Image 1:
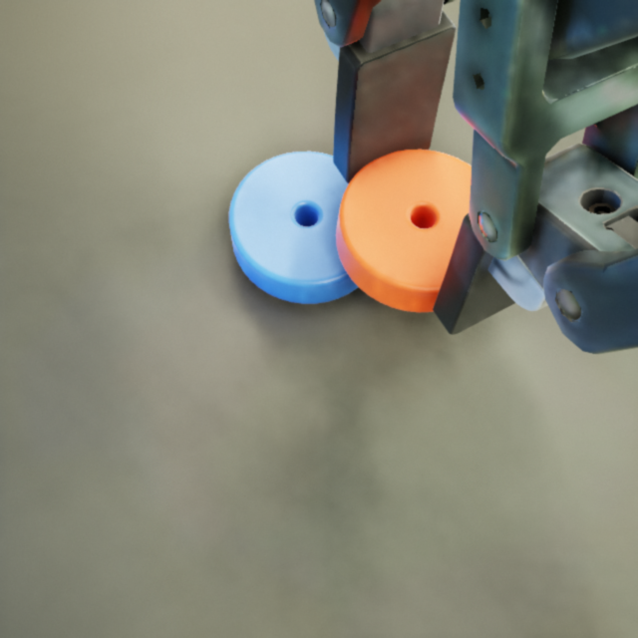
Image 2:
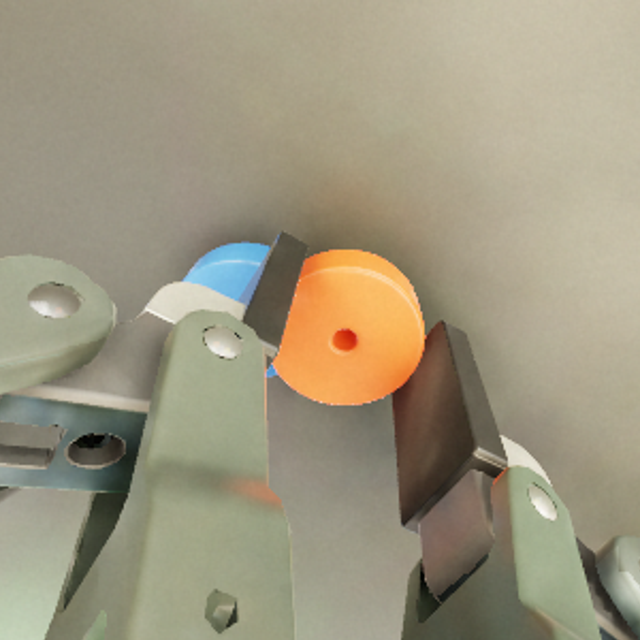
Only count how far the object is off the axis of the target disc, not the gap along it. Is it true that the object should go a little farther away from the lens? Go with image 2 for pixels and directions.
Yes

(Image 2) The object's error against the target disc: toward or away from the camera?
Toward

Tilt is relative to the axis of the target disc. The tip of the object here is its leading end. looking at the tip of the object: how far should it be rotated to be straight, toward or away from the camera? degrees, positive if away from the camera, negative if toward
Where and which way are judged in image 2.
-3.3°

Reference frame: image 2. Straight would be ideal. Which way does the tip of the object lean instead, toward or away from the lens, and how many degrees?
Away from the lens, 3.3°

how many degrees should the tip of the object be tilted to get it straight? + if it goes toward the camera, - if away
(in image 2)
+3.3°

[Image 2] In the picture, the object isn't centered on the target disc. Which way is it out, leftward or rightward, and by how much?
Rightward, 22.7 mm
